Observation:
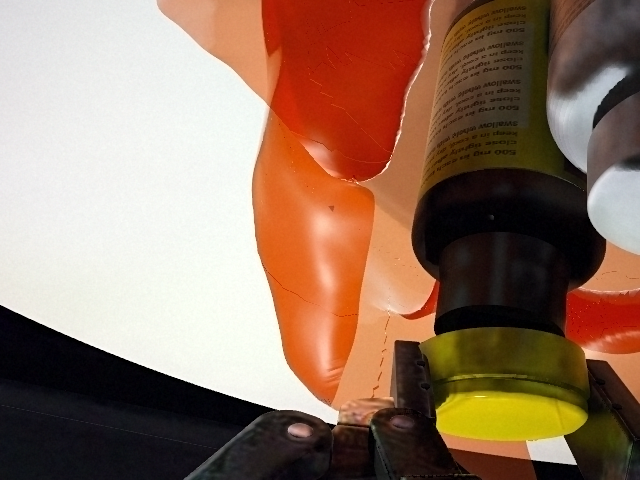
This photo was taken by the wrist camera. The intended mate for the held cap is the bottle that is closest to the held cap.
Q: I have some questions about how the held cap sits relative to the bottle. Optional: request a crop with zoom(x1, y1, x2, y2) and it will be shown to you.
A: zoom(340, 230, 590, 480)
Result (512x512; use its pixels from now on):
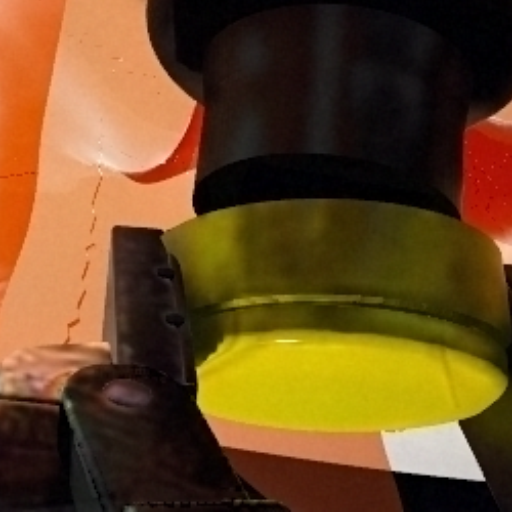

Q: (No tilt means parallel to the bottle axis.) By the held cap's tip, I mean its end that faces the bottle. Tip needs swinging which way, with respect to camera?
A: Away from the camera.

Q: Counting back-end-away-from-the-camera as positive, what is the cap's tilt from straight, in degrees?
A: 5 degrees

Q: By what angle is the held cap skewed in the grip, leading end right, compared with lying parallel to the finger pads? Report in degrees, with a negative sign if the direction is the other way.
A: -1
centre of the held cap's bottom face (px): (321, 263)
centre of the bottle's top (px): (324, 217)
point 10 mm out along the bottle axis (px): (318, 295)
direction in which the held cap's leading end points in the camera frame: [0.09, -0.87, 0.48]
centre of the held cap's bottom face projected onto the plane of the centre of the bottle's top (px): (325, 216)
